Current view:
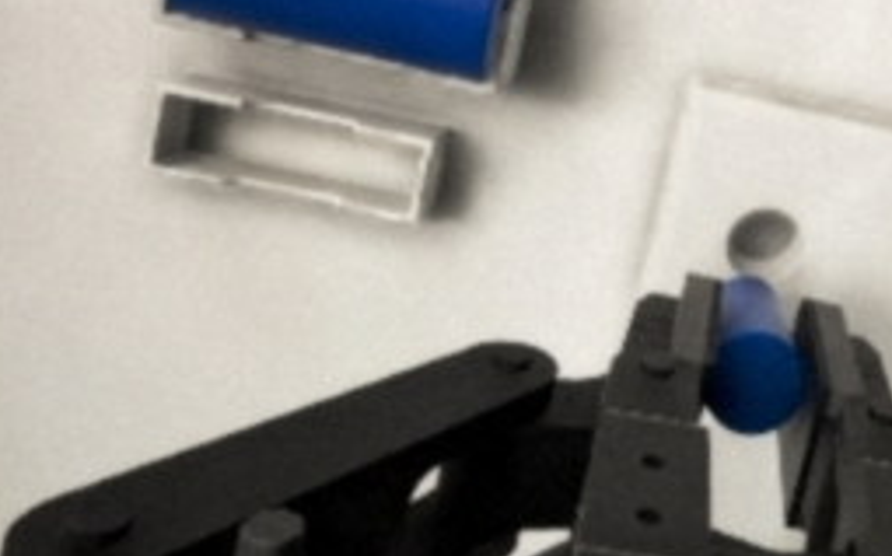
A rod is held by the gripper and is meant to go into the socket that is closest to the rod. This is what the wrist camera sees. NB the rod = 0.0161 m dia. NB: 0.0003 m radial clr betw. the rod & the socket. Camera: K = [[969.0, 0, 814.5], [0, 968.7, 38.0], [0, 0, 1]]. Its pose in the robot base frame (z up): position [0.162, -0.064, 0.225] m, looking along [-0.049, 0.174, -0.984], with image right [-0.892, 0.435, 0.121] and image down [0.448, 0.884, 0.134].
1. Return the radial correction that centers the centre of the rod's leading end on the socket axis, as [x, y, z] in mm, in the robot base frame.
[-9.0, -6.3, 0.0]
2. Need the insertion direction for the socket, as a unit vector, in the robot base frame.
[0.00, 0.00, -1.00]
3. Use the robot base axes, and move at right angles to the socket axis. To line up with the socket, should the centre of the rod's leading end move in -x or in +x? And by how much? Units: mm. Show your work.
Move right ≈ 6.6 mm, along [-0.95, 0.31, 0.00]
Move away from the camera ≈ -8.7 mm, along [0.31, 0.95, 0.00]
x: 6.6 × -0.95 + -8.7 × 0.31 = -9.0 mm
Answer: -x, 9.0 mm
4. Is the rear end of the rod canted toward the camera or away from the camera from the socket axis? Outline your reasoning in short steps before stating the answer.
Leading end at (744, 314)
30 mm back along its center line: (749, 352)
If it were straight, that would be at (752, 384)
The difference has a component of 31.1 px toward the camera
At about 5.31 px/mm, that's 31.1 / 5.31 = 5.9 mm
Its rear end leans asin(5.9 / 30) = 11° that way, so its leading end points away from the camera
Answer: toward
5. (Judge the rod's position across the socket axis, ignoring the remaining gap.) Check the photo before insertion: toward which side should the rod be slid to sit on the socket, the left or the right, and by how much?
The right, 6.6 mm
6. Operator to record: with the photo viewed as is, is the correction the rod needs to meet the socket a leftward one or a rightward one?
Rightward
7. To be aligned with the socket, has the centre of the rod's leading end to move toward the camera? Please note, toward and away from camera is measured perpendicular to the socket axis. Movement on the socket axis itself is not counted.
yes
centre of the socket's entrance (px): (765, 246)
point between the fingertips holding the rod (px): (749, 355)
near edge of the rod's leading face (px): (738, 276)
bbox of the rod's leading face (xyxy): [705, 275, 782, 354]
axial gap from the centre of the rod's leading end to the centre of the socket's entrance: 13.6 mm
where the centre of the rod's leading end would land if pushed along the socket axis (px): (741, 289)
